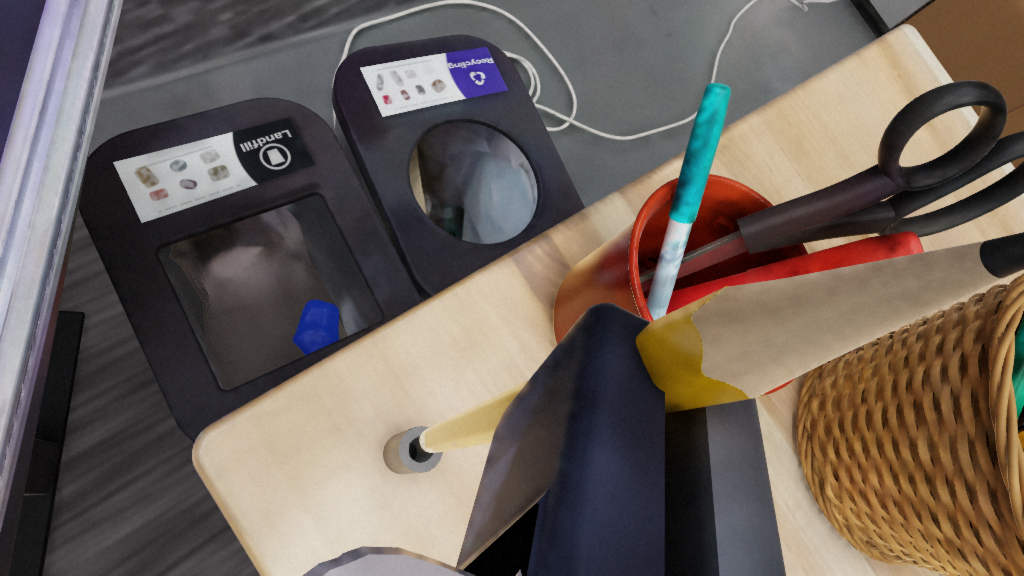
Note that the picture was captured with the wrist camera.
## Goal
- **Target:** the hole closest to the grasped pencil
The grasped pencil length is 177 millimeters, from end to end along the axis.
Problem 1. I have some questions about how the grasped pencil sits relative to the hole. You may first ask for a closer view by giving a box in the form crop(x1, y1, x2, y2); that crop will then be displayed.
crop(370, 400, 480, 510)
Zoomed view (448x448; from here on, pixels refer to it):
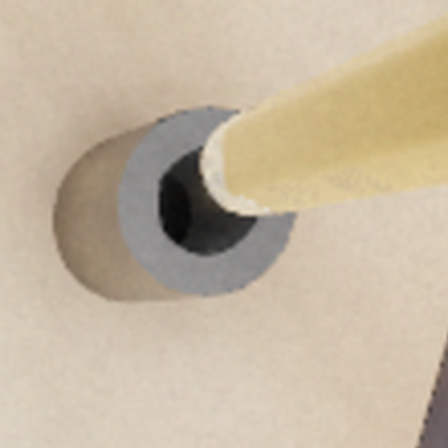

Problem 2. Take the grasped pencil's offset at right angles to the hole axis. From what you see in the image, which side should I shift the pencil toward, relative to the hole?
The right

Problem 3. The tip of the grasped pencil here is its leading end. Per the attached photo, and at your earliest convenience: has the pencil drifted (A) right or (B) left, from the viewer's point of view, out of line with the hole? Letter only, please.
B

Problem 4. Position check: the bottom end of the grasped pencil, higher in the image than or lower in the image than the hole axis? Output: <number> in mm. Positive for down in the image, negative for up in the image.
-0.9

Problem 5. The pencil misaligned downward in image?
No

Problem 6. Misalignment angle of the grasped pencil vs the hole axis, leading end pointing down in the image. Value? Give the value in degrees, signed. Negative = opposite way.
-1.3

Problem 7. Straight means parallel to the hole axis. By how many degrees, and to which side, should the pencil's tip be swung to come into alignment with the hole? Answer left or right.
6.2 degrees, left

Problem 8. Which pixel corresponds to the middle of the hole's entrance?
(208, 200)

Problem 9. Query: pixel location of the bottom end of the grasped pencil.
(251, 164)

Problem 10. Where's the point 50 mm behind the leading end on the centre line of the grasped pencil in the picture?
(371, 124)

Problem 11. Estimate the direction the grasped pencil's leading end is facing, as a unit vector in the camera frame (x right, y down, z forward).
[-0.26, 0.28, 0.92]

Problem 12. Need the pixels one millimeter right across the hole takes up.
11.1

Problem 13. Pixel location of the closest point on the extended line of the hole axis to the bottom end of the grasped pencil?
(309, 177)

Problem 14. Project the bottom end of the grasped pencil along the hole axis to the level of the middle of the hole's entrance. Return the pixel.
(157, 189)

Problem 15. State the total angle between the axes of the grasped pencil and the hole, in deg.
6.3 deg
